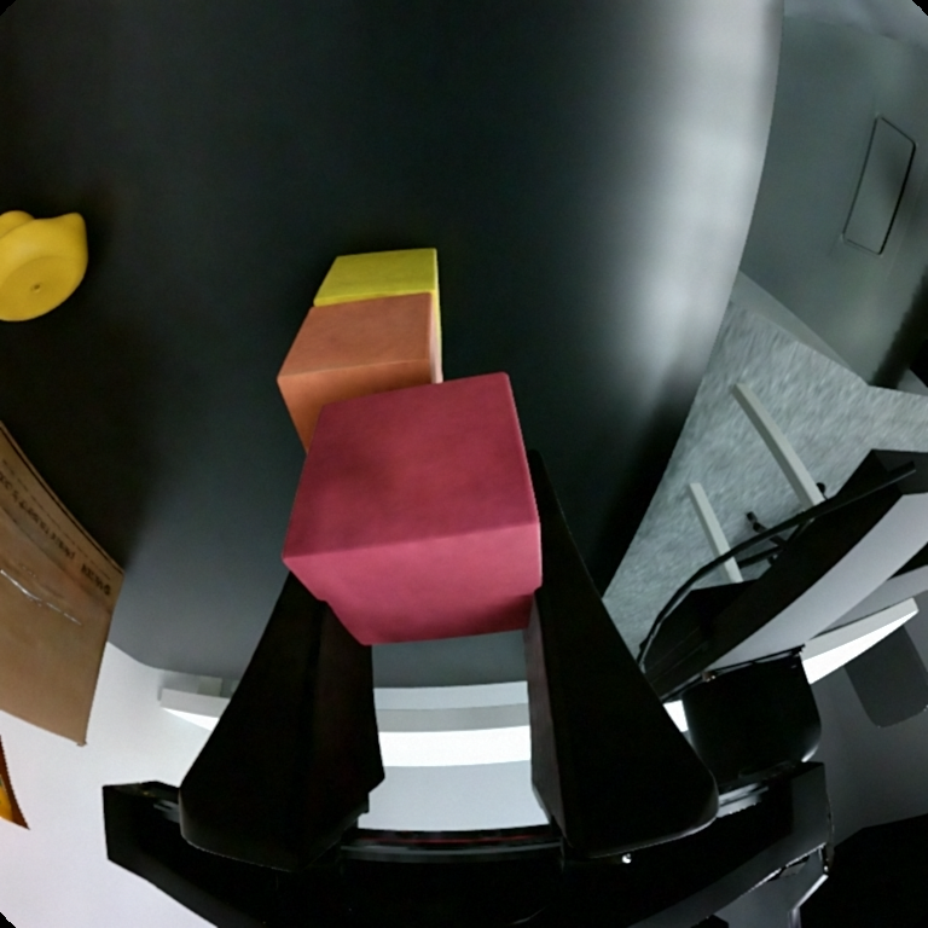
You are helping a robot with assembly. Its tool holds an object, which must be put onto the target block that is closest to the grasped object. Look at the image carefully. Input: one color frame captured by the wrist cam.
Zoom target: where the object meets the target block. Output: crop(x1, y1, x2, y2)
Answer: crop(150, 150, 650, 650)
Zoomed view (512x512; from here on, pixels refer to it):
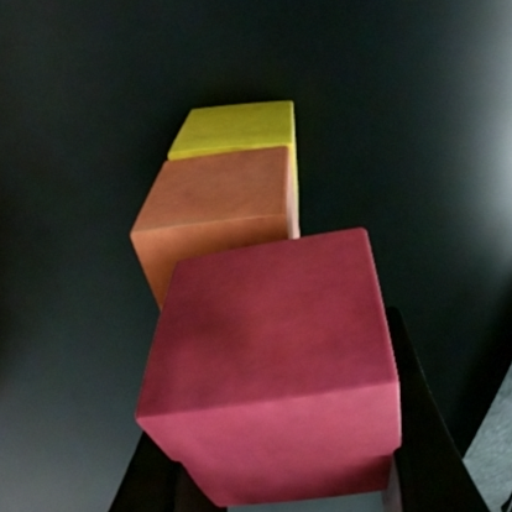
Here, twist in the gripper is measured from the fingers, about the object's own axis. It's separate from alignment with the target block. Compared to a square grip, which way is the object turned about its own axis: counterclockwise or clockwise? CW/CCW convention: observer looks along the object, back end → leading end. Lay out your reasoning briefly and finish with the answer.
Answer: Across its leading end, its midline runs from [204, 320] to [374, 294]
Square in the fingers, that would run from [201, 314] to [374, 301]
So it's rolled about 6° counterclockwise
Final answer: Counterclockwise
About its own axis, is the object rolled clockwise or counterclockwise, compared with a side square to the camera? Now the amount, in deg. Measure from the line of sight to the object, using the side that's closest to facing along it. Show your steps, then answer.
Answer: Across its leading end, its midline runs from [204, 320] to [374, 294]
Square to the camera, that would run from [199, 306] to [373, 308]
So it's rolled about 13° counterclockwise
Final answer: 13 deg counterclockwise
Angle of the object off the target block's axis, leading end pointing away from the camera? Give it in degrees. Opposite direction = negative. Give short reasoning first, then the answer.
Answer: If it were straight, the object would be seen about 45° from end-on
It's seen about 45° from end-on
Its back end leans 45 - 45 = 0°
Final answer: 0
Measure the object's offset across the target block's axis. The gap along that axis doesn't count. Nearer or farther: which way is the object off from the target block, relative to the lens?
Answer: Nearer
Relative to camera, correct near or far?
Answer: Far
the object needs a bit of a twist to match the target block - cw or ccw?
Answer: cw
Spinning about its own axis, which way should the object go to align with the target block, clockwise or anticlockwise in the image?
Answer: It should go clockwise.
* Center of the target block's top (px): [220, 286]
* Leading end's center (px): [286, 307]
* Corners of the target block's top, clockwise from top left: [126, 233], [287, 213], [303, 331], [172, 341]
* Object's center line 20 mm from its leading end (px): [286, 387]
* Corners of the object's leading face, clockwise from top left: [174, 258], [365, 224], [380, 348], [229, 369]
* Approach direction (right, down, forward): [-0.05, -0.73, 0.68]
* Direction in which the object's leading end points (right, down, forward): [-0.05, -0.72, 0.69]
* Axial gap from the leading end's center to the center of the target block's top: 11.1 mm
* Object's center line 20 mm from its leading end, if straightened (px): [286, 387]
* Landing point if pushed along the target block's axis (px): [286, 272]
